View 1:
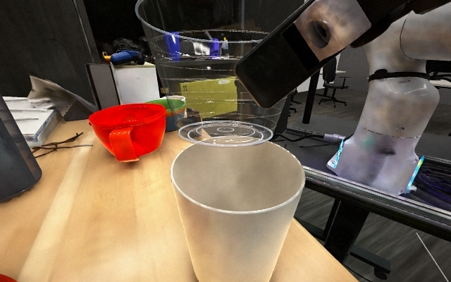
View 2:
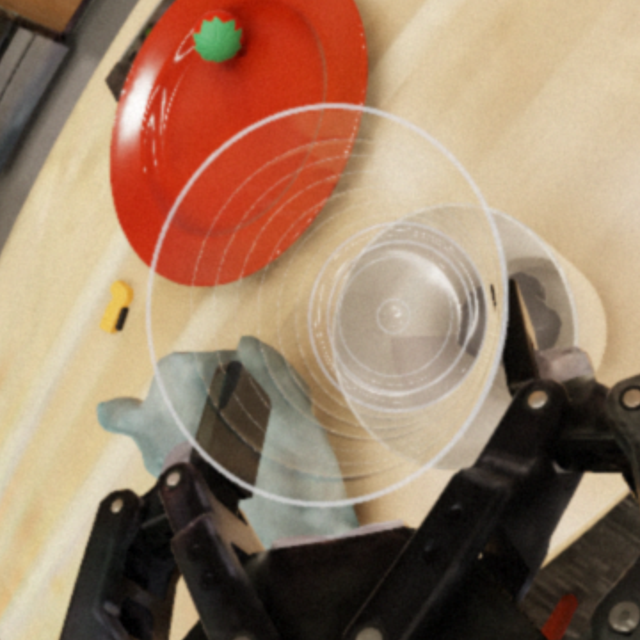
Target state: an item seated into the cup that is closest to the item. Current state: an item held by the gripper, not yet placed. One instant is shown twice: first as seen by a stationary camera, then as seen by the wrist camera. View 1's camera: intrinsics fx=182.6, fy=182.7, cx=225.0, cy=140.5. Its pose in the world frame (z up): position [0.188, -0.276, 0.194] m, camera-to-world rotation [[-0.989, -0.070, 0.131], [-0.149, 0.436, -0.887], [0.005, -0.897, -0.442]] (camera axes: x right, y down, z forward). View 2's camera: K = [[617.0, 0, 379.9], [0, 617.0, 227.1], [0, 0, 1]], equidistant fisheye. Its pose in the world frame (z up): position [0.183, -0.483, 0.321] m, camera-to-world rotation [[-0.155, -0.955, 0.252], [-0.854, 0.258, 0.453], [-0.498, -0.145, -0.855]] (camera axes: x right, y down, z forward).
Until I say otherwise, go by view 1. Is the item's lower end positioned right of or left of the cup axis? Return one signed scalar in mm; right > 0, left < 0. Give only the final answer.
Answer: -8
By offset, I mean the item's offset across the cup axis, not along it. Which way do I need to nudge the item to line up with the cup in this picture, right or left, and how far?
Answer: Right, 8 mm
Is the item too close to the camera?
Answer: Yes.
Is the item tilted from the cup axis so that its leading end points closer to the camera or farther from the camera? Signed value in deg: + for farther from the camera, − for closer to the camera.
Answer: -9
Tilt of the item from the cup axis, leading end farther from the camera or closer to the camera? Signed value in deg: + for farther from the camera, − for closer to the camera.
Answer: -9
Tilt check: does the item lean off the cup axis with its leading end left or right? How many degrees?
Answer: 0°
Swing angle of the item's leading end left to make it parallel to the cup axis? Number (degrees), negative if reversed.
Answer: 0
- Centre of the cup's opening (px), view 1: (236, 162)
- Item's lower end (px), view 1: (225, 134)
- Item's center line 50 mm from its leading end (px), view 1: (227, 54)
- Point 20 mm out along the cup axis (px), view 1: (237, 138)
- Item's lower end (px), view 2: (397, 317)
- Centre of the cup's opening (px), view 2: (444, 336)
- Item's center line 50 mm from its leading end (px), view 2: (330, 305)
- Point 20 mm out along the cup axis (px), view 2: (419, 337)
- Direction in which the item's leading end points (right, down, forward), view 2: [0.37, 0.19, 0.91]
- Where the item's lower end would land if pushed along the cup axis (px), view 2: (429, 318)
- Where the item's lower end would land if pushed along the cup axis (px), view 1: (225, 165)
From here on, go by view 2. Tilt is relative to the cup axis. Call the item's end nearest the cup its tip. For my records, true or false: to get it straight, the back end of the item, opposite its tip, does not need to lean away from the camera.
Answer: False
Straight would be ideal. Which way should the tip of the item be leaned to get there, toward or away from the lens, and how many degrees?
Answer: Toward the lens, 8°
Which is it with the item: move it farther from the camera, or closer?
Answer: Move it closer to the camera, 6 mm.
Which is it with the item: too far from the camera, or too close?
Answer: Too far from the camera, 6 mm.
